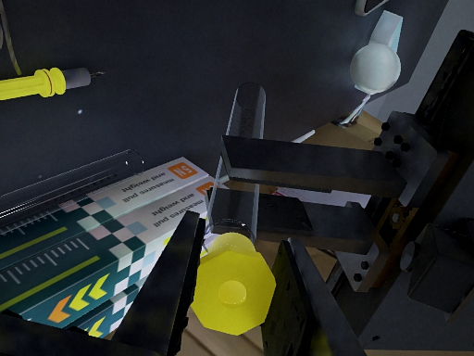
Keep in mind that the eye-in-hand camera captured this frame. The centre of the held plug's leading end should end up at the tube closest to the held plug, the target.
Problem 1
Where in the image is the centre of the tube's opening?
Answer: (228, 242)
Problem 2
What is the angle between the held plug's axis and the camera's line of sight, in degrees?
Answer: 21.4°
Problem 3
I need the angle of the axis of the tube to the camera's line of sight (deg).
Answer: 39.8°
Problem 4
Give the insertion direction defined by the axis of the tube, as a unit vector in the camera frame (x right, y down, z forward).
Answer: [0.08, -0.51, 0.85]
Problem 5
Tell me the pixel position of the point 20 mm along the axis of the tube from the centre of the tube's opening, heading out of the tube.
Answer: (221, 284)
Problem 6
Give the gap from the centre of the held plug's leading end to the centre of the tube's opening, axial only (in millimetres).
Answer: 5.8 mm
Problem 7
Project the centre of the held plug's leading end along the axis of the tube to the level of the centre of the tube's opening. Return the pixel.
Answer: (233, 243)
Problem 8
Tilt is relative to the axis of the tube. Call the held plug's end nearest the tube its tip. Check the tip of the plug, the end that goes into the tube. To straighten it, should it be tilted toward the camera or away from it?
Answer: Toward the camera
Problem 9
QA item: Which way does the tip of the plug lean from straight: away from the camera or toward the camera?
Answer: The tip leans 20.2° away from the camera.
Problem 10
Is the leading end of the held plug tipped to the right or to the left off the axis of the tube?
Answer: left
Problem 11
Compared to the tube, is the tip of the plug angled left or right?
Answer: Left.
